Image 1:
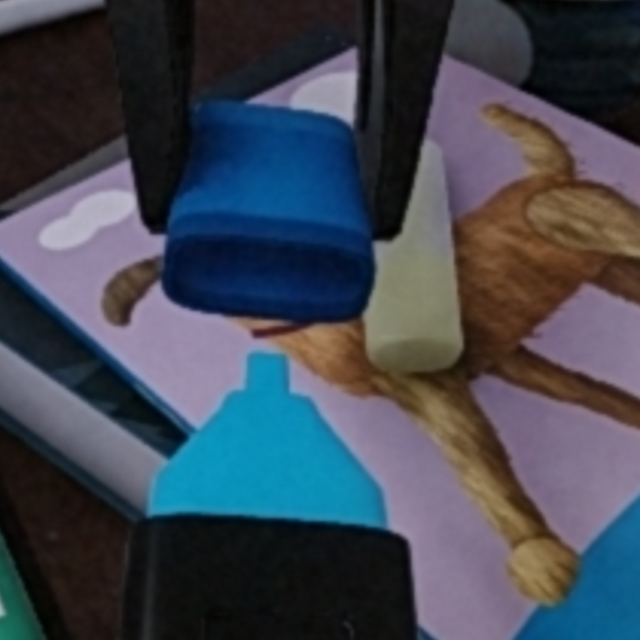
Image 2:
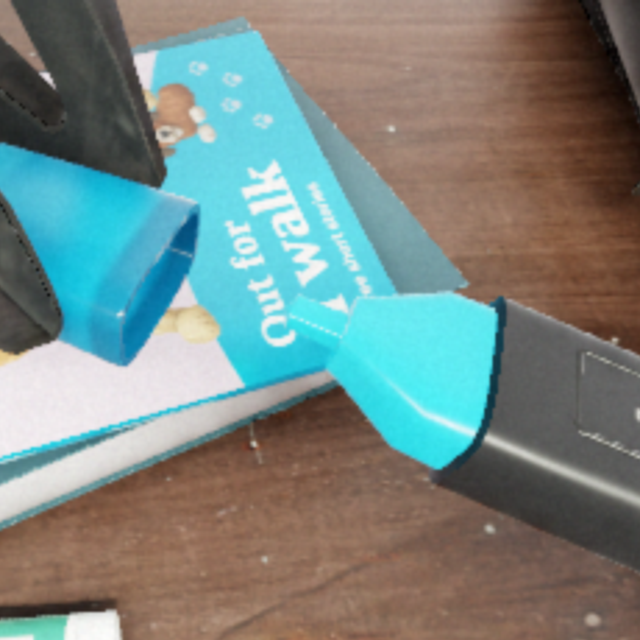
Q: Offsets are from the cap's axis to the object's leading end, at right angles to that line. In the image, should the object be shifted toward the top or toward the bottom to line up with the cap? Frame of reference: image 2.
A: Toward the bottom
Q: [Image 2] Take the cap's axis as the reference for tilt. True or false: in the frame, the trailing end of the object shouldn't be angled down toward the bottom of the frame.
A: True
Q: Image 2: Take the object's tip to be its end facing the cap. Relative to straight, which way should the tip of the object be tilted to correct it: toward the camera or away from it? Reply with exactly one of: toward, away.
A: away
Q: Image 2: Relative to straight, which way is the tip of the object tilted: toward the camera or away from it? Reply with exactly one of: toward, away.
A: toward
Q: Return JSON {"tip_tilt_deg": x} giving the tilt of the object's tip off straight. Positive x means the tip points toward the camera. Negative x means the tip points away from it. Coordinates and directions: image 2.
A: {"tip_tilt_deg": 5}
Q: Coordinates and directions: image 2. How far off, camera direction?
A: 3.6 mm too close to the camera.
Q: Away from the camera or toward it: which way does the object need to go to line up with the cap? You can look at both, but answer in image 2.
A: away
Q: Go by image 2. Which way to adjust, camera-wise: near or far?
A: Far.
